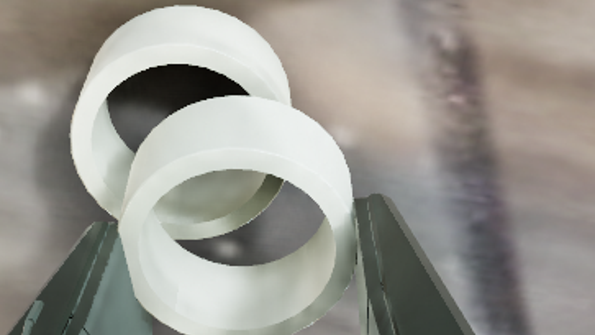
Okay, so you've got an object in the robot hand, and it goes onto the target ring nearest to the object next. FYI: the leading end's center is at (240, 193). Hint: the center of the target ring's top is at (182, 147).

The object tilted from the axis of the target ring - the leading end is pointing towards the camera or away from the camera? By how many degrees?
Towards, 3 deg

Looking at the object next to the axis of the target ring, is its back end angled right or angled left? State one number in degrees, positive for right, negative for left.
0

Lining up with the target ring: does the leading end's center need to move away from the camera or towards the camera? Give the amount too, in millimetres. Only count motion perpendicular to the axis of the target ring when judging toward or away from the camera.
Towards, 3.0 mm

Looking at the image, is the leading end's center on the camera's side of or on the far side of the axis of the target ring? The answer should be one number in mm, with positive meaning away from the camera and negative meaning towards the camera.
3.0

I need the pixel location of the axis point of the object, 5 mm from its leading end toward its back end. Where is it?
(239, 223)

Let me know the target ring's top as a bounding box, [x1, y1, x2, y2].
[69, 43, 292, 241]

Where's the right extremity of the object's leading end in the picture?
(350, 204)

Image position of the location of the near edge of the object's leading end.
(252, 94)

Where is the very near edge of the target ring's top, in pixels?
(190, 43)

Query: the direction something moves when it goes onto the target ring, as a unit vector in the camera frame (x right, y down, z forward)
[-0.05, -0.48, 0.87]

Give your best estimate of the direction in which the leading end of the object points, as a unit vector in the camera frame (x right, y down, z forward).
[-0.04, -0.53, 0.85]

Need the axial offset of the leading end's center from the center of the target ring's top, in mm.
2.6 mm

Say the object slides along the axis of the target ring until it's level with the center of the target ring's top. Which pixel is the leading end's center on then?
(241, 180)
